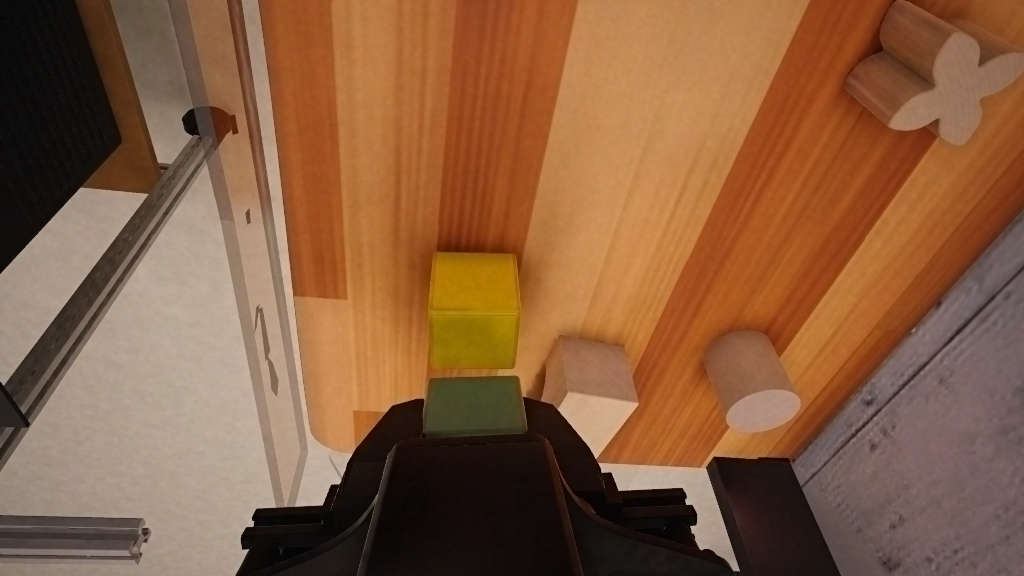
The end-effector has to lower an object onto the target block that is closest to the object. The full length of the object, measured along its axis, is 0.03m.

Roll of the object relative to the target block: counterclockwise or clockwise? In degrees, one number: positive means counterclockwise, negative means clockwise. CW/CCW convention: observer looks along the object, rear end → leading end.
2.2

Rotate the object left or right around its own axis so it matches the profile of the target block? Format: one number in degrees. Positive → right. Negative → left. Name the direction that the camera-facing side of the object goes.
2.2

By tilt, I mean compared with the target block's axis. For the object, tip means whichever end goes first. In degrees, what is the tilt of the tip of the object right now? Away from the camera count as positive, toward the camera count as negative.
+20.3°

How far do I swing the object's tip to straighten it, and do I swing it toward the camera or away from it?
20.3°, toward the camera

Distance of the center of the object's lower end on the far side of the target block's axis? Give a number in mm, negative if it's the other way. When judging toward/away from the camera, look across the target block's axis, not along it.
12.7

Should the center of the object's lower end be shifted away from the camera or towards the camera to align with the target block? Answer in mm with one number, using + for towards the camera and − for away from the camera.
12.7
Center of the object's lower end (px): (474, 413)
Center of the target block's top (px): (474, 342)
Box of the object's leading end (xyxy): [427, 373, 519, 451]
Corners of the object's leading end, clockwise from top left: (427, 375), (519, 373), (518, 448), (431, 451)
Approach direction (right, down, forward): [-0.05, -0.68, 0.73]
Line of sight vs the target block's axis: 48.2 degrees
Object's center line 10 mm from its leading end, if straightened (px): (474, 441)
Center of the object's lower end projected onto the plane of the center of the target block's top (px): (474, 368)
